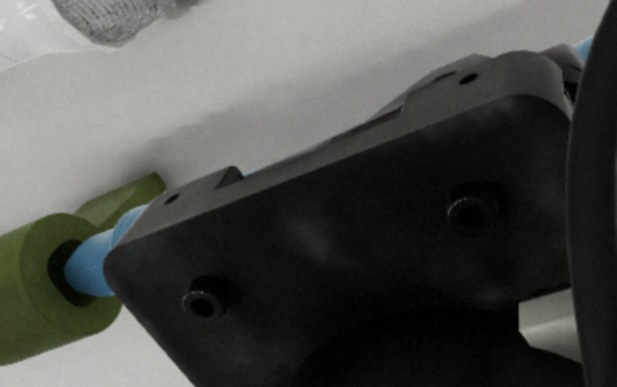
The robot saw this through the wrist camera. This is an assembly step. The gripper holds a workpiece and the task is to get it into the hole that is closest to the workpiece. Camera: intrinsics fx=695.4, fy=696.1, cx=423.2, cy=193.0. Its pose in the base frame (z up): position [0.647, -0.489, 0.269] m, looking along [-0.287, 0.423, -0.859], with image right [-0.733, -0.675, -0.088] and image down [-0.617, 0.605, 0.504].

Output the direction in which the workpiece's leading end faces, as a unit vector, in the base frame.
[0.36, 0.90, -0.23]
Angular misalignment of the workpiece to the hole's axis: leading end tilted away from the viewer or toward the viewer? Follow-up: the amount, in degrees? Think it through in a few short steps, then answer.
If it were straight, the workpiece would be seen about 47° from end-on
It's seen about 35° from end-on
Its rear end leans 47 - 35 = 12° toward the viewer, so its leading end points away from the viewer
=> 12° away
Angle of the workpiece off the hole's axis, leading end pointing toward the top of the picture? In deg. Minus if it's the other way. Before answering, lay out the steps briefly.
Leading end at (85, 269)
10 mm back along its center line: (102, 265)
If it were straight, that would be at (105, 261)
The difference has a component of 2.3 px toward the bottom of the picture
At about 2.77 px/mm, that's 2.3 / 2.77 = 0.8 mm
Its rear end leans asin(0.8 / 10) = 5° that way, so its leading end points toward the top of the picture
=> 5
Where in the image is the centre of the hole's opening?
(77, 272)
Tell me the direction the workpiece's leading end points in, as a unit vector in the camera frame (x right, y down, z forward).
[-0.86, 0.21, 0.47]
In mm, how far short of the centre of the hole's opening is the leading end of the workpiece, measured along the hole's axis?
3.5 mm
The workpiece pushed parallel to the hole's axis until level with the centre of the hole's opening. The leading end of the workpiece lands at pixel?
(77, 272)
